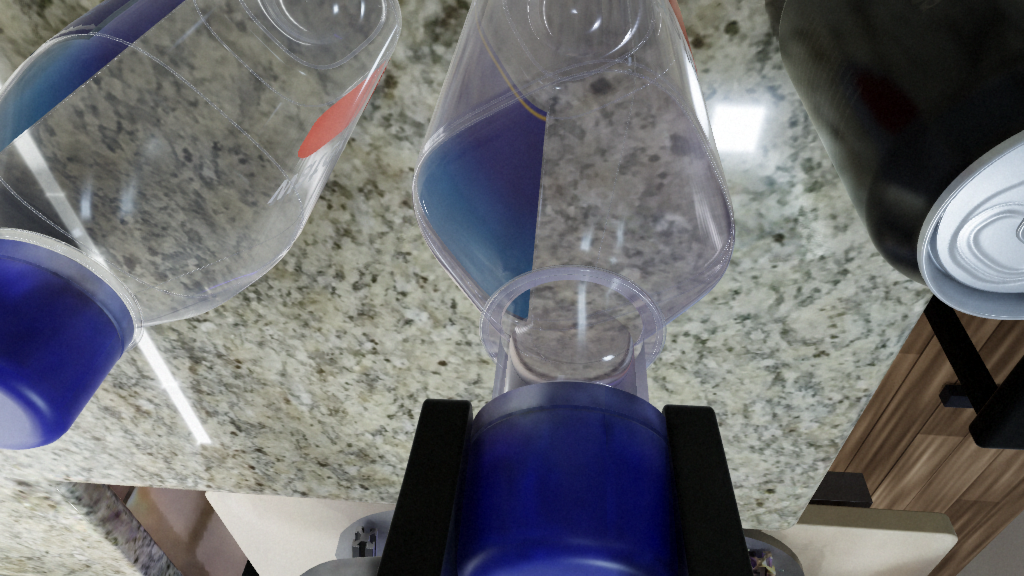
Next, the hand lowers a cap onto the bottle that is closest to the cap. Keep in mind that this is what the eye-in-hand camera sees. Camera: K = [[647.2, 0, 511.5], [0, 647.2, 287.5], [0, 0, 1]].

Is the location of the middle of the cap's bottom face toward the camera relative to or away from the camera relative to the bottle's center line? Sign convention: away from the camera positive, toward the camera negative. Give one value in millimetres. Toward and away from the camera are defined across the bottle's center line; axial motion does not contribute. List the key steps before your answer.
Leading end at [570, 437], bottle at [569, 426]
Gap along the axis ≈ 2.3 mm
Pushed straight on, it lands at [570, 424]
Its miss has a component of 1.5 px toward the camera
Scale that way ≈ 3.7 px/mm
Offset = 1.5 / 3.7 = 0.4 mm
=> -0.4
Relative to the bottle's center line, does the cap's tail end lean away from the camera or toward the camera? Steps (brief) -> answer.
Leading end at [570, 437]
20 mm back along its center line: [568, 570]
If it were straight, that would be at [567, 567]
The difference has a component of 4.0 px away from the camera
At about 3.24 px/mm, that's 4.0 / 3.24 = 1.2 mm
Its tail end leans asin(1.2 / 20) = 3° that way, so its leading end points toward the camera
=> away
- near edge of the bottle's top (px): [570, 374]
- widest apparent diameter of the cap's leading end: 201 px
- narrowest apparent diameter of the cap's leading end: 103 px
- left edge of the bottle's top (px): [488, 422]
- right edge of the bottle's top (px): [651, 429]
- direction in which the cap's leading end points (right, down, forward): [0.08, -0.73, 0.68]
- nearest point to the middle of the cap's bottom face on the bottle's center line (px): [568, 438]
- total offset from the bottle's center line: 0.5 mm
